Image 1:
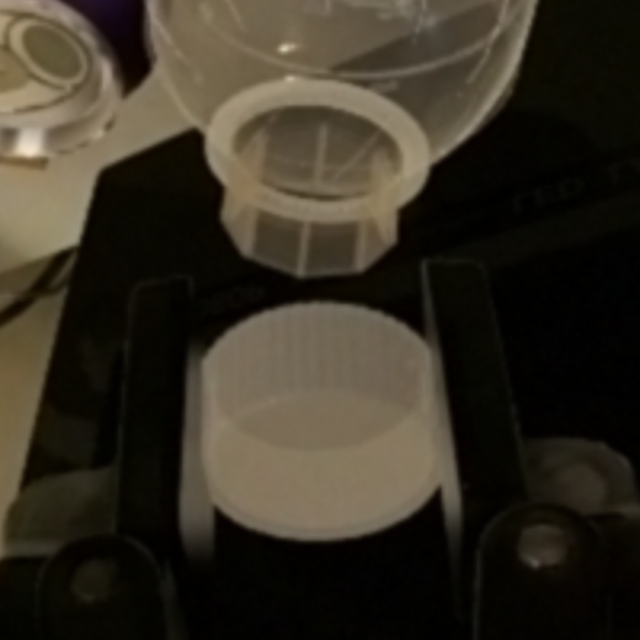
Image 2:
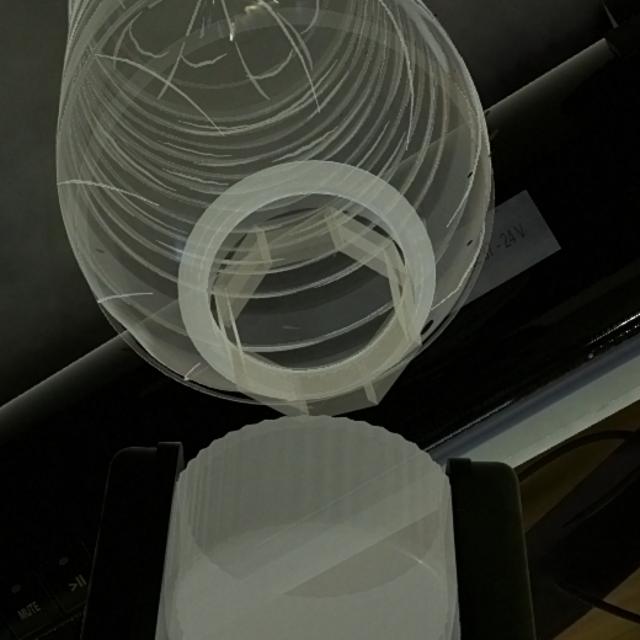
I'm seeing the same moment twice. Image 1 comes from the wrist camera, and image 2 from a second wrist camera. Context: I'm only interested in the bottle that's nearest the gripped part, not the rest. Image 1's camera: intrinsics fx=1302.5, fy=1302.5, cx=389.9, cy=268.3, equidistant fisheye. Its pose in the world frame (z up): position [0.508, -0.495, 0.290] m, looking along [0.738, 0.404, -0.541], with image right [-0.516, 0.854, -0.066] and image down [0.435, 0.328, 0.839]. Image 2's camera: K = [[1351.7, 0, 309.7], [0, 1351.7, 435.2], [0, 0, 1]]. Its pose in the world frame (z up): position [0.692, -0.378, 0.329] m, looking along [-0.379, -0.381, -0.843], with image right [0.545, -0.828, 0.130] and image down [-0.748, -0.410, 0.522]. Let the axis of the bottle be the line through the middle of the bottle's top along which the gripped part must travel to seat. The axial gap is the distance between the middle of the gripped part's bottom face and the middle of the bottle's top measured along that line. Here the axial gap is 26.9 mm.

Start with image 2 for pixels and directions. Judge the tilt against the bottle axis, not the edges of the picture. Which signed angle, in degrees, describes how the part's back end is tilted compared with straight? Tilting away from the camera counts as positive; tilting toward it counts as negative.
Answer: +11°
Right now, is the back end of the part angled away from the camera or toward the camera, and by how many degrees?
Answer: Away from the camera, 11 degrees
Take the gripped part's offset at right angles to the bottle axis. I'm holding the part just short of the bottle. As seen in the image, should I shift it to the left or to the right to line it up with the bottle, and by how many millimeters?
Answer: To the right, 5.8 mm
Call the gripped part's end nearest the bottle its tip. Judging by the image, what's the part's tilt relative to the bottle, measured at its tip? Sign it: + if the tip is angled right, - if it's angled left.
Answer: 11°
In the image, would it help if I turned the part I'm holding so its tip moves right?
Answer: No
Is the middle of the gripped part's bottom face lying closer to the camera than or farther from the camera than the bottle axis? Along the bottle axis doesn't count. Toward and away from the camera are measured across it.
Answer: Farther
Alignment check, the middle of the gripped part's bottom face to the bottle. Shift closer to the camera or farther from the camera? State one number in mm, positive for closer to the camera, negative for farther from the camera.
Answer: 5.5
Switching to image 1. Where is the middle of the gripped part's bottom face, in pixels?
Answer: (318, 385)
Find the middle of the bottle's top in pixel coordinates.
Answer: (308, 231)
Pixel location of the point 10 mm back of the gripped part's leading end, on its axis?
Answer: (321, 450)
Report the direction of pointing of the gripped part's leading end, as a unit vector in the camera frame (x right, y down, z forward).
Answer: [-0.07, -0.69, 0.72]
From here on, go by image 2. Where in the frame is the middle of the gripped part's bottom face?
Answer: (313, 518)
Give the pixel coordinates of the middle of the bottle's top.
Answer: (321, 334)
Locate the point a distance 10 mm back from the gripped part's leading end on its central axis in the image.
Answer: (312, 596)
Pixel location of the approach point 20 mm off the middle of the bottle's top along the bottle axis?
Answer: (347, 423)
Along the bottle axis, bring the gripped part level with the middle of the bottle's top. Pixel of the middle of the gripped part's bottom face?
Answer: (283, 386)
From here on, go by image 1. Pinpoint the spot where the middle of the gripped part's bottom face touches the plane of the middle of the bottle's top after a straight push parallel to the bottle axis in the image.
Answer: (337, 203)
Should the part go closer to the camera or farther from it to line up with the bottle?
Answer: Farther
